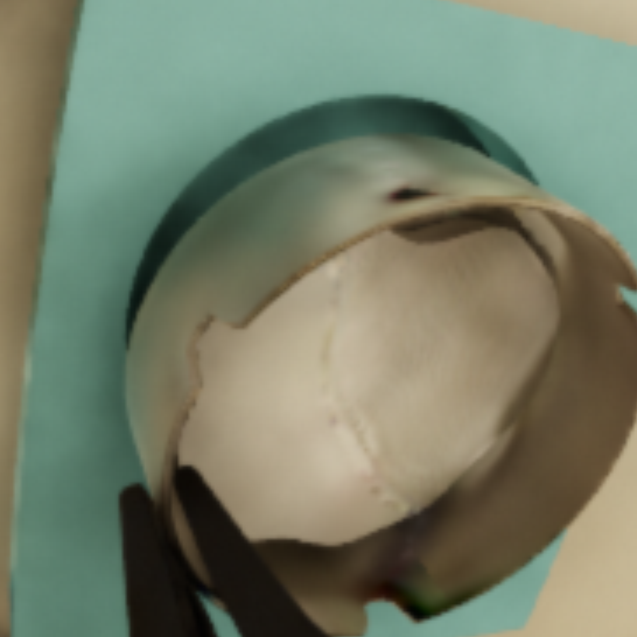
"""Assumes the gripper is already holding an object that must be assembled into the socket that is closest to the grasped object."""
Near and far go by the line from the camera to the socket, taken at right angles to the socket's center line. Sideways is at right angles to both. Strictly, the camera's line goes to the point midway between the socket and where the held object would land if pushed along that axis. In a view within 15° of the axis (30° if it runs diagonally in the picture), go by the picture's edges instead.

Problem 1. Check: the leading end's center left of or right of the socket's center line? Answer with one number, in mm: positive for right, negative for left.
-3.8

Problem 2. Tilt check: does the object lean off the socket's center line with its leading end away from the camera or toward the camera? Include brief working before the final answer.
Leading end at (356, 352)
30 mm back along its center line: (436, 451)
If it were straight, that would be at (429, 443)
The difference has a component of 11.6 px away from the camera
At about 4.88 px/mm, that's 11.6 / 4.88 = 2.4 mm
Its back end leans asin(2.4 / 30) = 5° that way, so its leading end points toward the camera
Answer: Toward

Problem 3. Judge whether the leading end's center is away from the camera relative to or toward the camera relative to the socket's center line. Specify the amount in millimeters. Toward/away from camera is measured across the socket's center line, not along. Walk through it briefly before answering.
Leading end at (356, 352), socket at (361, 325)
Gap along the axis ≈ 5.0 mm
Pushed straight in, it lands at (346, 340)
Its miss has a component of 2.7 px away from the camera
Scale that way ≈ 4.59 px/mm
Offset = 2.7 / 4.59 = 0.6 mm
Answer: Away, 0.6 mm
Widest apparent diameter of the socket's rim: 459 px
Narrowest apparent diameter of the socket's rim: 385 px
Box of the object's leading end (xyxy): [125, 131, 549, 526]
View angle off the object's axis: 40 degrees
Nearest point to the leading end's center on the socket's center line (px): (371, 337)
